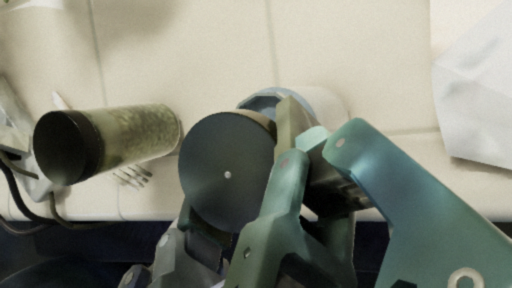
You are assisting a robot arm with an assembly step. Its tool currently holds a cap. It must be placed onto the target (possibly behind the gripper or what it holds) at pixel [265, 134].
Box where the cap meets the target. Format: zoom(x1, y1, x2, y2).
zoom(190, 0, 410, 220)
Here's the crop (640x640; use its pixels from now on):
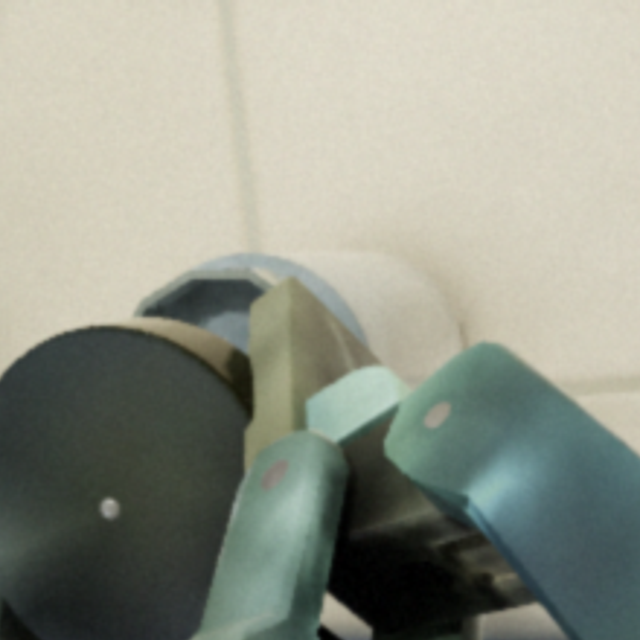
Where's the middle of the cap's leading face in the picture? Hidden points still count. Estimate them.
[156, 486]
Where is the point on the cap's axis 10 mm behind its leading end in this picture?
[119, 504]
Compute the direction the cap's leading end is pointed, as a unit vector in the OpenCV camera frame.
[0.42, -0.17, 0.89]
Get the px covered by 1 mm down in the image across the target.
6.5
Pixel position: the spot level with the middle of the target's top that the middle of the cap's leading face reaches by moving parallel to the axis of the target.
[239, 450]
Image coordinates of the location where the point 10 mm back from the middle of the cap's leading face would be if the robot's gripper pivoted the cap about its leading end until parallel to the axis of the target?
[120, 501]
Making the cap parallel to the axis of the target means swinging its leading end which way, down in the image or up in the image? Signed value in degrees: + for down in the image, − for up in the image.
2
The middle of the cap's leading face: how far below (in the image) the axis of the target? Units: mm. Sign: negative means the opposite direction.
9.6
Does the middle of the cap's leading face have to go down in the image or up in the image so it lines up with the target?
Up
